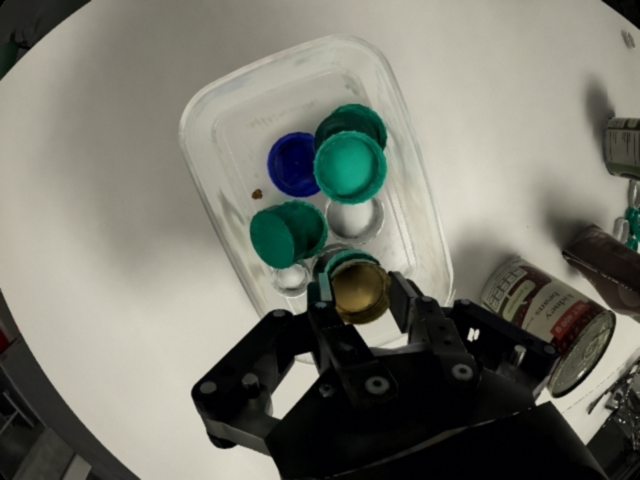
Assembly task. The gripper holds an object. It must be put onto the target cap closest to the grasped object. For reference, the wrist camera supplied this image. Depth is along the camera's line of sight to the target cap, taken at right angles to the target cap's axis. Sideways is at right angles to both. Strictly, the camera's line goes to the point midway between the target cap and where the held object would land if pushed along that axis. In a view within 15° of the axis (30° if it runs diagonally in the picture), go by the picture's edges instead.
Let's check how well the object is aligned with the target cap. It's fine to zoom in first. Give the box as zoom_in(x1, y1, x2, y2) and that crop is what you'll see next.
zoom_in(300, 240, 400, 340)
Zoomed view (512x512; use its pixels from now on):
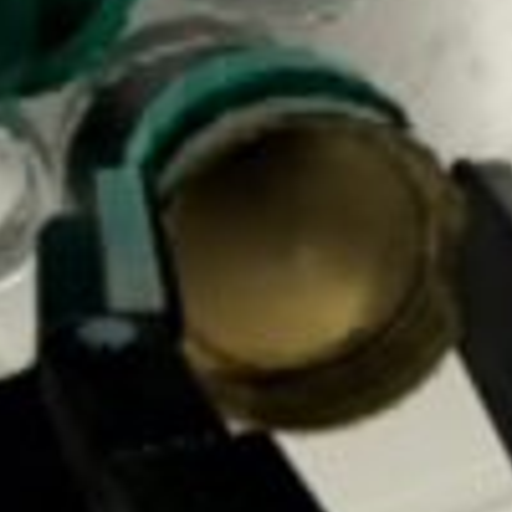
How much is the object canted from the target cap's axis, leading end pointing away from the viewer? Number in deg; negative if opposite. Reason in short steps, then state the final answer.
If it were straight, the object would be seen about 29° from end-on
It's seen about 22° from end-on
Its tail end leans 29 - 22 = 7° toward the viewer, so its leading end points away from the viewer
Final answer: 7
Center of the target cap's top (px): x=282, y=219
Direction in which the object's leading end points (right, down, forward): [-0.04, -0.17, 0.99]
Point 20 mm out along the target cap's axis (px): x=311, y=294
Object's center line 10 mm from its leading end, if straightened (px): x=309, y=288
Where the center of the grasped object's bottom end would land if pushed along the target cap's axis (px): x=282, y=220
